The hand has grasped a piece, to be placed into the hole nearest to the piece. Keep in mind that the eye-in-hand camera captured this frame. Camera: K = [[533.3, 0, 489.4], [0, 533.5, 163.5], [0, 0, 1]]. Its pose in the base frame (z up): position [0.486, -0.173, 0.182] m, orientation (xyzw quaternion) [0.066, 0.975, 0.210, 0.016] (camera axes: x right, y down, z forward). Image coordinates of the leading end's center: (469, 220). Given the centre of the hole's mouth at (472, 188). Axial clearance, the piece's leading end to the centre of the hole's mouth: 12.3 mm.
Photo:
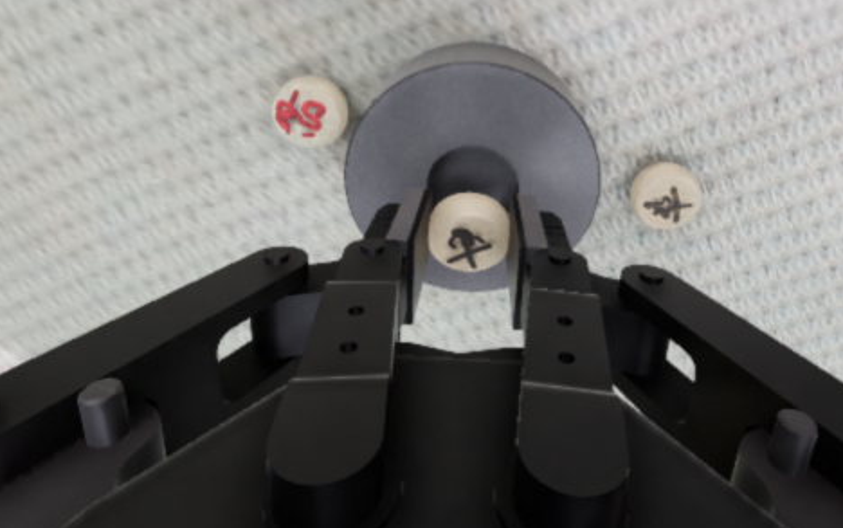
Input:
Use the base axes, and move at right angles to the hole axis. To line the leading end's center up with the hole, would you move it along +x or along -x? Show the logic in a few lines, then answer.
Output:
Move right ≈ 0.1 mm, along [-0.98, 0.21, 0.00]
Move to the far side ≈ -4.6 mm, along [0.21, 0.98, 0.00]
x: 0.1 × -0.98 + -4.6 × 0.21 = -1.1 mm
Answer: -x
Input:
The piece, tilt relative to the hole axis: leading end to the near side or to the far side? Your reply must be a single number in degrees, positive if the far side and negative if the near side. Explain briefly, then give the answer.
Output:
If it were straight, the piece would be seen about 30° from end-on
It's seen about 43° from end-on
Its tail end leans 43 - 30 = 13° to the far side, so its leading end points to the near side
Answer: -13
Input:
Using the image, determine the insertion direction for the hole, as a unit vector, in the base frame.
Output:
[0.00, 0.00, -1.00]
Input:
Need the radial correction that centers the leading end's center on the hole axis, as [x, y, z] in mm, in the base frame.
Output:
[-1.1, -4.5, 0.0]
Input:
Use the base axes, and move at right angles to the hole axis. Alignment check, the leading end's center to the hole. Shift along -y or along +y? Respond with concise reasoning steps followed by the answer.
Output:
Move right ≈ 0.1 mm, along [-0.98, 0.21, 0.00]
Move to the far side ≈ -4.6 mm, along [0.21, 0.98, 0.00]
y: 0.1 × 0.21 + -4.6 × 0.98 = -4.5 mm
Answer: -y
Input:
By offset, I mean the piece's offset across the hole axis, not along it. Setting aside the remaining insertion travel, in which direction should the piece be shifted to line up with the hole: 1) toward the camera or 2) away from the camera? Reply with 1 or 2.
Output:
1
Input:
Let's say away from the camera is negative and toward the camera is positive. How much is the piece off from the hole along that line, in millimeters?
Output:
-4.6 mm
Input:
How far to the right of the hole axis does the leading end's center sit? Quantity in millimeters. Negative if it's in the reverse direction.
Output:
-0.1
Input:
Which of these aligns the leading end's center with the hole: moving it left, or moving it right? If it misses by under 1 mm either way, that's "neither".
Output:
neither
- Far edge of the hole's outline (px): (469, 228)
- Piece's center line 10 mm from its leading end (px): (468, 243)
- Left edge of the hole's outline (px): (426, 185)
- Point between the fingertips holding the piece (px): (469, 231)
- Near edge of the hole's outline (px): (475, 145)
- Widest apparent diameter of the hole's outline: 93 px
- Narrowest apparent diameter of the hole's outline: 82 px
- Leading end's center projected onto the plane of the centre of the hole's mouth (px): (471, 201)
